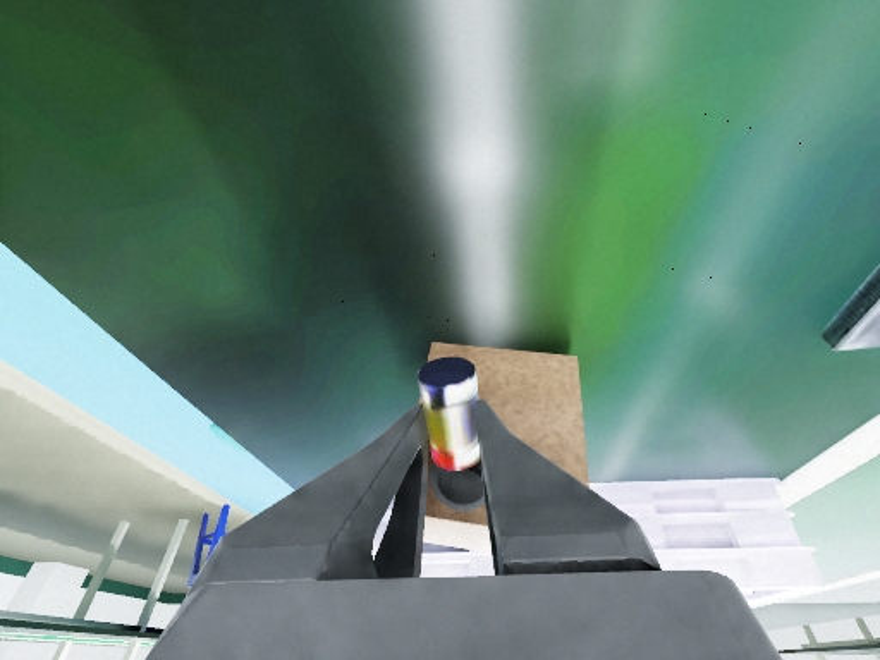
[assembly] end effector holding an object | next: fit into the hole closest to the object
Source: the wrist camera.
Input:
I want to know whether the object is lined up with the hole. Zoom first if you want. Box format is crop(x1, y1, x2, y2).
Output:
crop(350, 340, 580, 570)
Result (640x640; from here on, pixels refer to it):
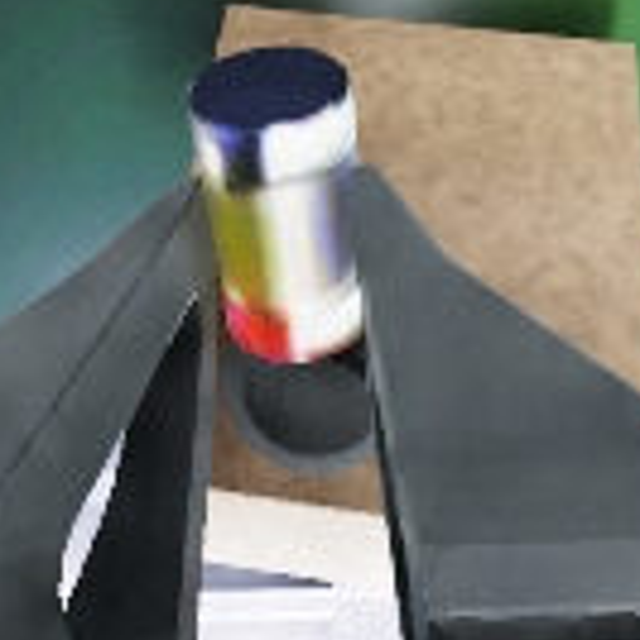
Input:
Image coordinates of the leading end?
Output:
[300, 309]
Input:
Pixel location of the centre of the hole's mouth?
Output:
[314, 377]
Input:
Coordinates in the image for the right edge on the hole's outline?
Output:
[391, 380]
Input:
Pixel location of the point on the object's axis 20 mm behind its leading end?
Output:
[281, 182]
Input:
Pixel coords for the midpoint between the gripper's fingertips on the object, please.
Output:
[282, 214]
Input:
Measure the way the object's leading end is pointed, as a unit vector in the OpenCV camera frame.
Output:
[0.13, 0.90, 0.43]
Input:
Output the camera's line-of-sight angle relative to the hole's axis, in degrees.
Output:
20
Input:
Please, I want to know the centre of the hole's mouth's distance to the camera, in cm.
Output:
15.1 cm
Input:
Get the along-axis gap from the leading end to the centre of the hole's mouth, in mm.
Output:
8
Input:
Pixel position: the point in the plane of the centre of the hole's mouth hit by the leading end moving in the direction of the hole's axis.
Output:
[300, 334]
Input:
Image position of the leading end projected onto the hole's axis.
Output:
[315, 353]
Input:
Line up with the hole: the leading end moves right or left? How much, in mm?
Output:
2 mm right
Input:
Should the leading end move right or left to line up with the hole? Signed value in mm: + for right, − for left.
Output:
2
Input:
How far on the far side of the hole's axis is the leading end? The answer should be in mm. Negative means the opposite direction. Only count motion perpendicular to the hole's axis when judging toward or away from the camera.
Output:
6
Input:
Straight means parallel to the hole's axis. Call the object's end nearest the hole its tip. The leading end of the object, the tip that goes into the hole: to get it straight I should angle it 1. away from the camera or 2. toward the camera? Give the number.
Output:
1
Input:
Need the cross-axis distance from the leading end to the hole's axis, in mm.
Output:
6
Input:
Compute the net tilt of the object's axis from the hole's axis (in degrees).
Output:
24
